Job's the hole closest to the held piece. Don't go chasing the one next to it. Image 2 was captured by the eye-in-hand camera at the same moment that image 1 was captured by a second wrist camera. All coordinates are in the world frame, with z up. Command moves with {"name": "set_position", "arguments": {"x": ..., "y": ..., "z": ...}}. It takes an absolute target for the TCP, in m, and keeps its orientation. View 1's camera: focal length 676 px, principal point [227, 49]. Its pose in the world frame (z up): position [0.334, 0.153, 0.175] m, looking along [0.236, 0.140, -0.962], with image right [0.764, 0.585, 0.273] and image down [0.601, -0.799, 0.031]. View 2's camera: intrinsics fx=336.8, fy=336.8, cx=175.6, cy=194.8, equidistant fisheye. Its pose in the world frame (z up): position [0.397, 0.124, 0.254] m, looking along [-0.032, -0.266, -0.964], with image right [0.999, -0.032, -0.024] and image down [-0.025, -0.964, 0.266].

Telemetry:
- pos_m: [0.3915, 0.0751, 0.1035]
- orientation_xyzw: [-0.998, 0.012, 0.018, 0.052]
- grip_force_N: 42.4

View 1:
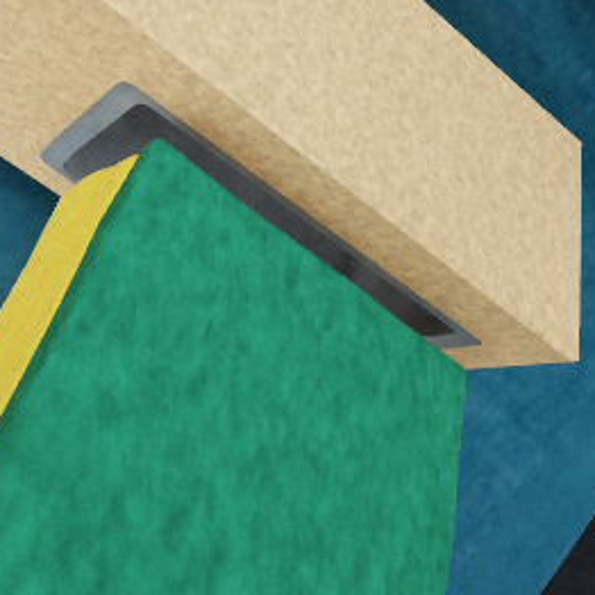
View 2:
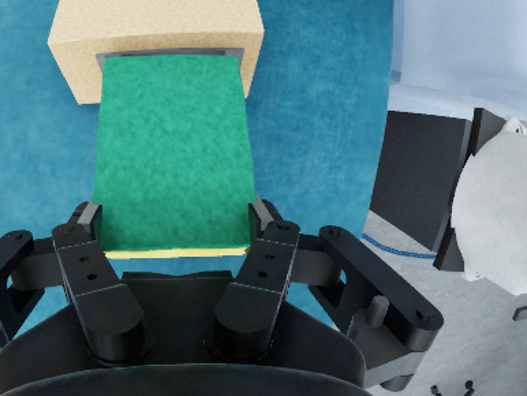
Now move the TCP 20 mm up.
{"name": "set_position", "arguments": {"x": 0.3915, "y": 0.0751, "z": 0.1235}}

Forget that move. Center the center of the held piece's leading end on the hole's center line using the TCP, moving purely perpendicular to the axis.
{"name": "set_position", "arguments": {"x": 0.3912, "y": 0.0711, "z": 0.0973}}

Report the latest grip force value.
42.4 N
